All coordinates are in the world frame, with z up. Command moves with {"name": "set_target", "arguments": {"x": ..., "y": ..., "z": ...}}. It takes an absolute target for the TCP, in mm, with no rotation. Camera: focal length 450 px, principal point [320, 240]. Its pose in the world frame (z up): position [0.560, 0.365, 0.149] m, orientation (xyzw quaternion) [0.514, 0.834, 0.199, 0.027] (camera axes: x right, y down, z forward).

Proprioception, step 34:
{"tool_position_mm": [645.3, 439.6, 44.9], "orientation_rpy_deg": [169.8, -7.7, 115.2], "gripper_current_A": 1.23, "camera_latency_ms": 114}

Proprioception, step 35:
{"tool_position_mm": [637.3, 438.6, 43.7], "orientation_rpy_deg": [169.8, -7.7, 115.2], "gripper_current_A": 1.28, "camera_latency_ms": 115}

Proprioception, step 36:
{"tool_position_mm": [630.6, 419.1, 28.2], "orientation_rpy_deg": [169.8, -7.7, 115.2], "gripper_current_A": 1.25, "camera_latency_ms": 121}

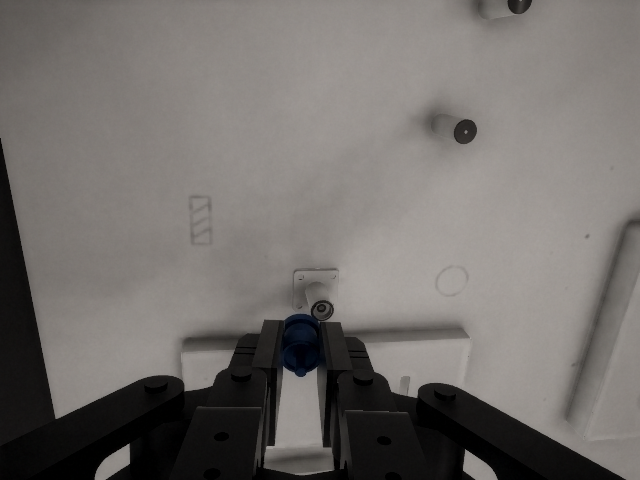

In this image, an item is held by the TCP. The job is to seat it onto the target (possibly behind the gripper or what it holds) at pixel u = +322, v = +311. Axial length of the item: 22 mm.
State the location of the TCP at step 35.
[637.3, 438.6, 43.7]
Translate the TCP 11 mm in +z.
{"name": "set_target", "arguments": {"x": 630.6, "y": 419.1, "z": 39.2}}
